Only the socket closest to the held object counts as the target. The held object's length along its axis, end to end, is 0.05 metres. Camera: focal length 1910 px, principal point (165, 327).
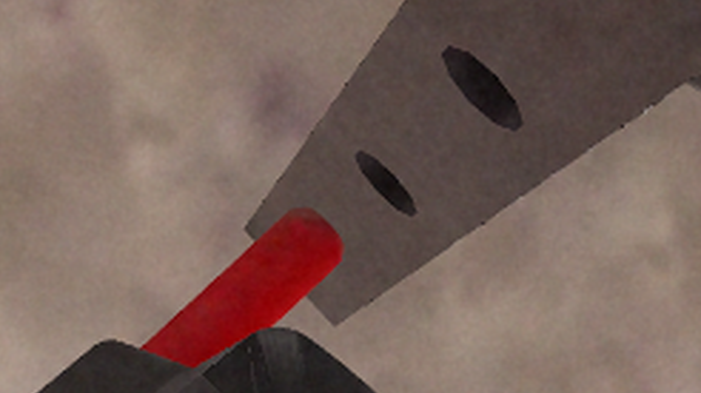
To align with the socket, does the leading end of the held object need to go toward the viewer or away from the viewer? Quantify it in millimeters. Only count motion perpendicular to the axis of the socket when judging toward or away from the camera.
toward, 2.1 mm
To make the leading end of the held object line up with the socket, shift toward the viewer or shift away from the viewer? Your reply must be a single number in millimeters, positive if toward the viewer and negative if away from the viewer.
2.1
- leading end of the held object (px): (328, 224)
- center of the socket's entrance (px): (482, 88)
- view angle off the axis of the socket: 71 degrees
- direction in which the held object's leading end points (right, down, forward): [0.73, -0.67, 0.15]
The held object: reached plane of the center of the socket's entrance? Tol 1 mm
no
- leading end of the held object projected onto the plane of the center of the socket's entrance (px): (472, 91)
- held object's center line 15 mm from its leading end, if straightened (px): (195, 346)
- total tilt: 1 degree
